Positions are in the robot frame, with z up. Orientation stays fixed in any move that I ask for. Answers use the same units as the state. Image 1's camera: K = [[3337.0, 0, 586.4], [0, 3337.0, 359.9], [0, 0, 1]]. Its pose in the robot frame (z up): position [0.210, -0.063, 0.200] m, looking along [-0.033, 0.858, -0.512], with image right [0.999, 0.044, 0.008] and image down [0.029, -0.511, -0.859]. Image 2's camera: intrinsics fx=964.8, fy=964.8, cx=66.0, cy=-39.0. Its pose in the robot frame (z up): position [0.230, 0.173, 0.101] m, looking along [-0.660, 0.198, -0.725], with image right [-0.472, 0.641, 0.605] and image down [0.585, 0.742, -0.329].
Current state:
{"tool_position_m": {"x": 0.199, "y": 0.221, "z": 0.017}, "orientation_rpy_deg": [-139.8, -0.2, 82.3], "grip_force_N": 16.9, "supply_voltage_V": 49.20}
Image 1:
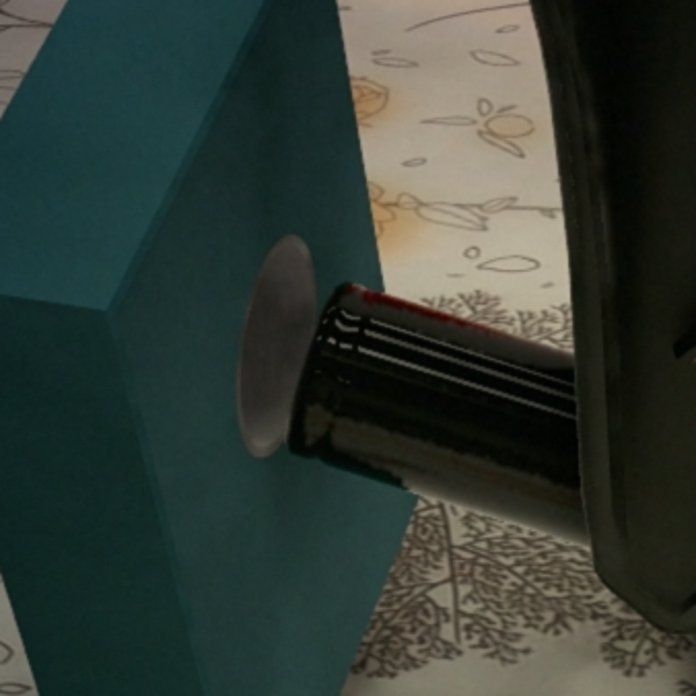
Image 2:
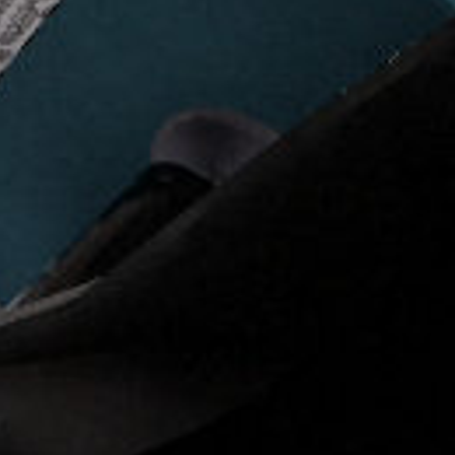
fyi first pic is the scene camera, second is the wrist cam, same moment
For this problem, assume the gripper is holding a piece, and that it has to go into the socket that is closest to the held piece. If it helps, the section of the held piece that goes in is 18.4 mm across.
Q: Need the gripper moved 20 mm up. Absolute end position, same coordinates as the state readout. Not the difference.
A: {"x": 0.199, "y": 0.221, "z": 0.037}
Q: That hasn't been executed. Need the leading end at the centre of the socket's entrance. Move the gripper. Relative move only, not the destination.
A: {"x": -0.003, "y": 0.000, "z": 0.002}
